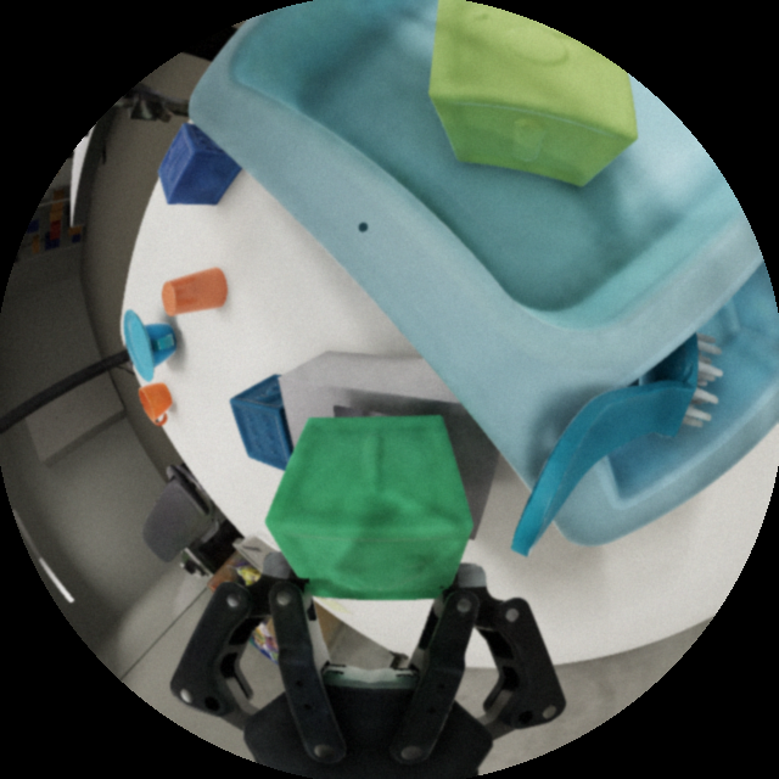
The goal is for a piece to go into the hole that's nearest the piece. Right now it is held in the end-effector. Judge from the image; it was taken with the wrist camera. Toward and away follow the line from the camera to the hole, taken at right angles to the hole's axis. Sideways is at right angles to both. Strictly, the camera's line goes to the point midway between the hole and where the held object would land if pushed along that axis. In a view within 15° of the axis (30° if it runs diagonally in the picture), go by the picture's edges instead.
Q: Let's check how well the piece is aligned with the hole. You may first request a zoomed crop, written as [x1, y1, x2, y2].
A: [200, 220, 570, 590]
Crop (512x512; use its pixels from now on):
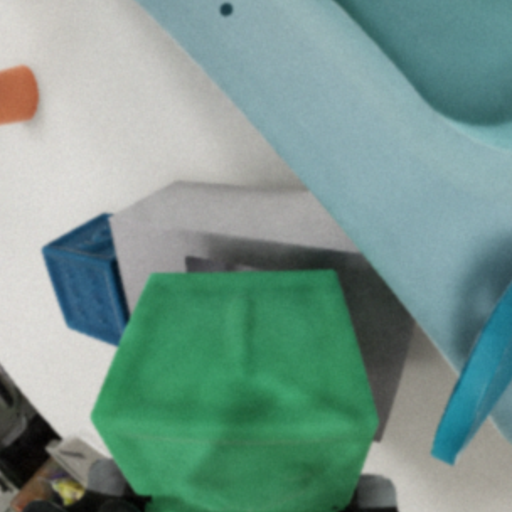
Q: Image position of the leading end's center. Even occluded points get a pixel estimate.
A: (246, 339)
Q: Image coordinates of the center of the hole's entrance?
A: (254, 328)
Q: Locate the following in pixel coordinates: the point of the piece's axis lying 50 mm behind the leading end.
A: (239, 479)
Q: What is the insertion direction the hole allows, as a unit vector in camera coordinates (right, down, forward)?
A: [0.36, -0.40, 0.84]
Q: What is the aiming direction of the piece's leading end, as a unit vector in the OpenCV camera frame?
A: [0.00, -0.45, 0.89]
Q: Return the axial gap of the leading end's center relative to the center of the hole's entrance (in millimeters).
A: 19.5 mm
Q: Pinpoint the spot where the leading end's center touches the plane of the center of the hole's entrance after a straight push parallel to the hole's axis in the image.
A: (267, 306)
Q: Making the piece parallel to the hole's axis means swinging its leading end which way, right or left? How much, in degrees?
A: Right, 19.5°
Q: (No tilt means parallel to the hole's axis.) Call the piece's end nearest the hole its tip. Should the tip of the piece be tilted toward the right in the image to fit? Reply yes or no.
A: yes
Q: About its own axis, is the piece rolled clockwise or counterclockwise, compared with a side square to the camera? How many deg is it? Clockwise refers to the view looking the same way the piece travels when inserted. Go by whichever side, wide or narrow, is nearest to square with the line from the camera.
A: Counterclockwise, 5.5°
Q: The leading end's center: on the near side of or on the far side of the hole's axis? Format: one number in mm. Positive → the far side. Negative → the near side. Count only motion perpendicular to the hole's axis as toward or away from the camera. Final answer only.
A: -13.0
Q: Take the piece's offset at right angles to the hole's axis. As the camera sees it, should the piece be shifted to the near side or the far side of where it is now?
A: the far side
